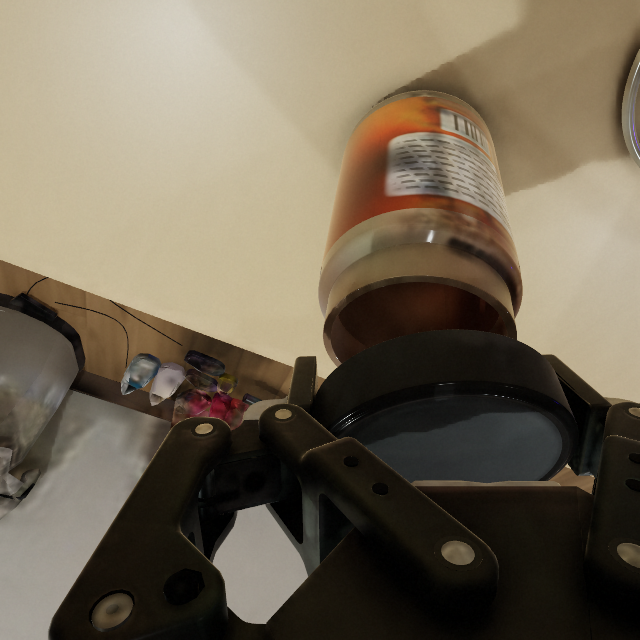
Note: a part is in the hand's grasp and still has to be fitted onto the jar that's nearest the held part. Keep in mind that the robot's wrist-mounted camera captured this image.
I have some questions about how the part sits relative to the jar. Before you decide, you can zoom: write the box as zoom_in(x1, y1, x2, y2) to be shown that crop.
zoom_in(250, 140, 630, 520)
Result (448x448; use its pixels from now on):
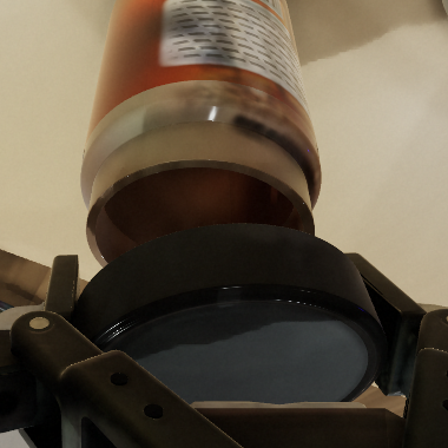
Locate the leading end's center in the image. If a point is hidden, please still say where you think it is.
[214, 319]
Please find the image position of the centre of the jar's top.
[195, 241]
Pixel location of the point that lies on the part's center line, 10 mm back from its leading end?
[220, 353]
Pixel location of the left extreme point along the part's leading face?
[75, 332]
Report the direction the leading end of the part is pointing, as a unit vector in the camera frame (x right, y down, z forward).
[0.00, -0.71, 0.71]
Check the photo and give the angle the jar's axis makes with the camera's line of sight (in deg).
51 degrees
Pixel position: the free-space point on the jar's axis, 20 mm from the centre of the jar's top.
[195, 298]
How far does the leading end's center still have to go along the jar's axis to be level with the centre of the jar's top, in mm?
26.8 mm
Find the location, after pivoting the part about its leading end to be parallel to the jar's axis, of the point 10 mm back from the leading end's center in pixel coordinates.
[215, 354]
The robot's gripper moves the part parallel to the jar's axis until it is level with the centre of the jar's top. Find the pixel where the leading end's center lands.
[212, 240]
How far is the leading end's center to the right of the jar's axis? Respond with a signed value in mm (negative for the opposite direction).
4.7
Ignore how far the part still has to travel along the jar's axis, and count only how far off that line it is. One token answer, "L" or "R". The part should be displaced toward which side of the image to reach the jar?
L
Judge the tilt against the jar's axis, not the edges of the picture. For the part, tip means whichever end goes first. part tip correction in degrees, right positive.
8
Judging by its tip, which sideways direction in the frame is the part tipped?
Left
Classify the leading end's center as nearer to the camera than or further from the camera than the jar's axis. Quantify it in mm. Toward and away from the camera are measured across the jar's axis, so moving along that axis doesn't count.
nearer, 0.4 mm
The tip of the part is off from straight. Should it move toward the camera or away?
toward
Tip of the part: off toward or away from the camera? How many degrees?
Away, 2°
